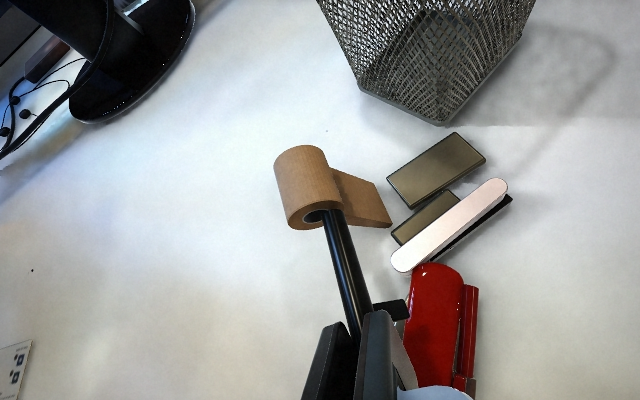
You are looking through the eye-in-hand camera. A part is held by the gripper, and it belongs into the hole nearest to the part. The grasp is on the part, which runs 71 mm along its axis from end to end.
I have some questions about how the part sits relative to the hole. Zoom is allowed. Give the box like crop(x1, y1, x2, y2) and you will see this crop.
crop(240, 150, 410, 320)
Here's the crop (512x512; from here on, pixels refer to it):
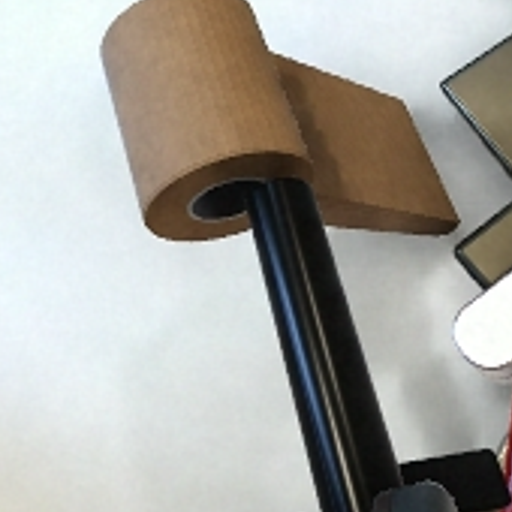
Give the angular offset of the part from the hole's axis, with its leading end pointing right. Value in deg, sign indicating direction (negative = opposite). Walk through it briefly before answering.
Leading end at (278, 194)
30 mm back along its center line: (343, 430)
If it were straight, that would be at (362, 429)
The difference has a component of 18.5 px left
At about 9.26 px/mm, that's 18.5 / 9.26 = 2.0 mm
Its back end leans asin(2.0 / 30) = 4° that way, so its leading end points right
So: 4
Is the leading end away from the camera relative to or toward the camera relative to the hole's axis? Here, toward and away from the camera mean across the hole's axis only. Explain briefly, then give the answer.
Leading end at (278, 194), hole at (230, 200)
Gap along the axis ≈ 3.0 mm
Pushed straight in, it lands at (271, 174)
Its miss has a component of 11.5 px toward the camera
Scale that way ≈ 3.34 px/mm
Offset = 11.5 / 3.34 = 3.4 mm
So: Toward
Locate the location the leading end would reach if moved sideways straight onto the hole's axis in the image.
(237, 219)
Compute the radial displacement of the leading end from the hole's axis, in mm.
7.0 mm
